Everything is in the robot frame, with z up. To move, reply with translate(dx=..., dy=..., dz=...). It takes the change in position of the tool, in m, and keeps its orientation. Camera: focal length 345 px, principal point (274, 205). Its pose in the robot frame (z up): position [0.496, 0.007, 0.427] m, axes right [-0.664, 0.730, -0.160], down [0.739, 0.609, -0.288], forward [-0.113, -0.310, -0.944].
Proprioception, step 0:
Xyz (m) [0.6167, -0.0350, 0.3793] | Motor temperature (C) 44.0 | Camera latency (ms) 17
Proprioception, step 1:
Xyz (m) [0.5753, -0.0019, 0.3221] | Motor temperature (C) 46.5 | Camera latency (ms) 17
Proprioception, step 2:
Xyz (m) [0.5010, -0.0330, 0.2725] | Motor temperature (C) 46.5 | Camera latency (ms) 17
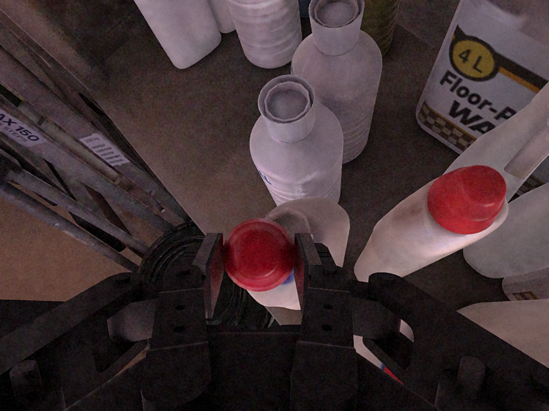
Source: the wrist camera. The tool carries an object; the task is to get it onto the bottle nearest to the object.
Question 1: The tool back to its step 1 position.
translate(dx=0.0743, dy=0.0311, dz=0.0496)
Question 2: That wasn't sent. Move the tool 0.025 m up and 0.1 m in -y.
translate(dx=0.0000, dy=-0.1000, dz=0.0250)
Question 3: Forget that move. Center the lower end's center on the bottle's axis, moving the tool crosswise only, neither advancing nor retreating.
translate(dx=-0.0172, dy=-0.0012, dz=0.0000)
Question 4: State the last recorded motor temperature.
46.5 C
